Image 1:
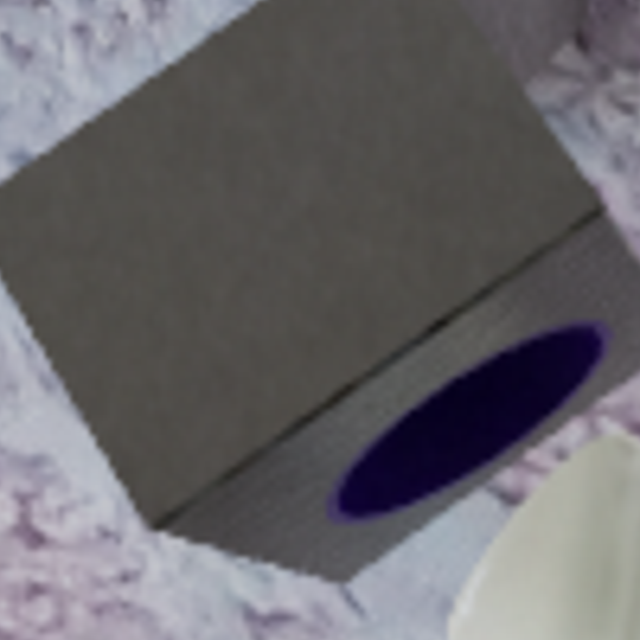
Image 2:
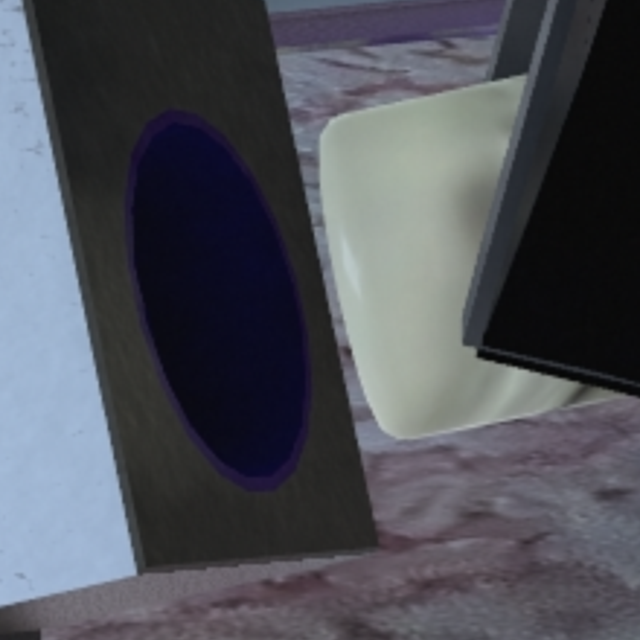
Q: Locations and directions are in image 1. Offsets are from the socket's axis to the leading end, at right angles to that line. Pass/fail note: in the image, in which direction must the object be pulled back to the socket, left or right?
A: Right

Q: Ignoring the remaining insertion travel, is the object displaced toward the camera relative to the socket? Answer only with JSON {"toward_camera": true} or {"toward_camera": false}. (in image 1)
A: {"toward_camera": false}

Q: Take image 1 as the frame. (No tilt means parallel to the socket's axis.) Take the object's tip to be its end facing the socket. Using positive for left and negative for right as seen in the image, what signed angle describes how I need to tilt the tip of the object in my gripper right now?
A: -16°
